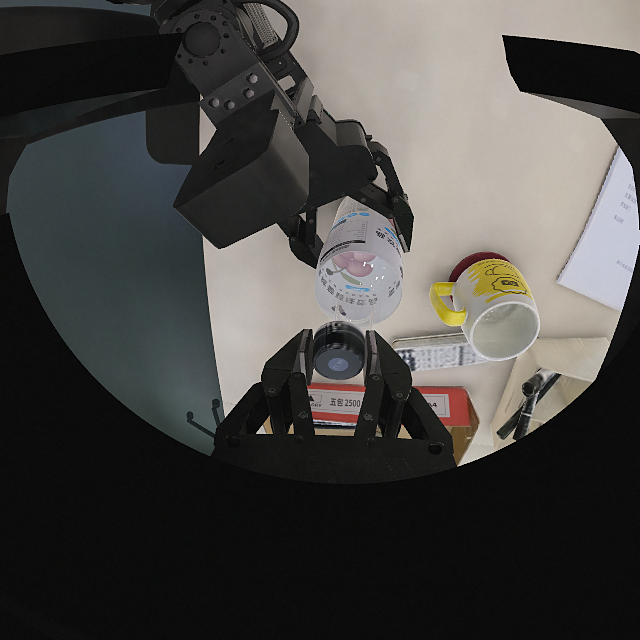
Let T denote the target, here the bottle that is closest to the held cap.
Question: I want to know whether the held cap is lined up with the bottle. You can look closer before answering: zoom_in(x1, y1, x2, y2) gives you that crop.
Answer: zoom_in(290, 290, 390, 390)
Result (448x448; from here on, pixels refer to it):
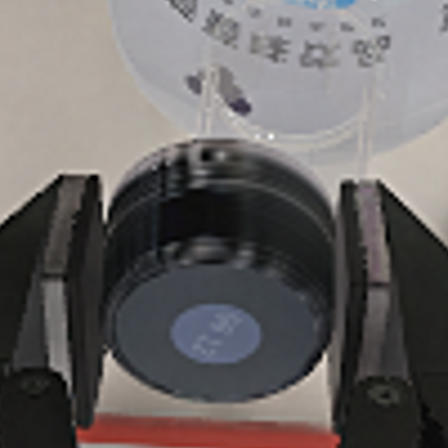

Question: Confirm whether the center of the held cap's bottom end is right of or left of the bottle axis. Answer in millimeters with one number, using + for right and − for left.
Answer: -6.7

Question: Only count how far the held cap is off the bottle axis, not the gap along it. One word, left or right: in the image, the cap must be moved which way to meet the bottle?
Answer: right

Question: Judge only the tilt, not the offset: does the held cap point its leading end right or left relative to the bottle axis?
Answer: left

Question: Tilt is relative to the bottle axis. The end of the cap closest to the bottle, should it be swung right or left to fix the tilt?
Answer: It should be swung right.

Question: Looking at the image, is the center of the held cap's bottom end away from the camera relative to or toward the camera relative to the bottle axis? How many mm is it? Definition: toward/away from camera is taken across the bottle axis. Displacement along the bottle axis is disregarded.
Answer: away, 5.9 mm

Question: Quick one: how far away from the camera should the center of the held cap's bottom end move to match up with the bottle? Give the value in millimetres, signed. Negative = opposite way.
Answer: -5.9
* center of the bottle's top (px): (280, 155)
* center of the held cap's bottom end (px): (220, 224)
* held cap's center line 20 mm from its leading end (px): (215, 332)
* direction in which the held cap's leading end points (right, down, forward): [0.08, -0.65, 0.76]
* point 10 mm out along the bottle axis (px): (274, 202)
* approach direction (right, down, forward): [0.16, -0.62, 0.77]
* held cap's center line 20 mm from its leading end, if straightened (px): (201, 328)
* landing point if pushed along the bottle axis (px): (228, 179)
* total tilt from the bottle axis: 5°
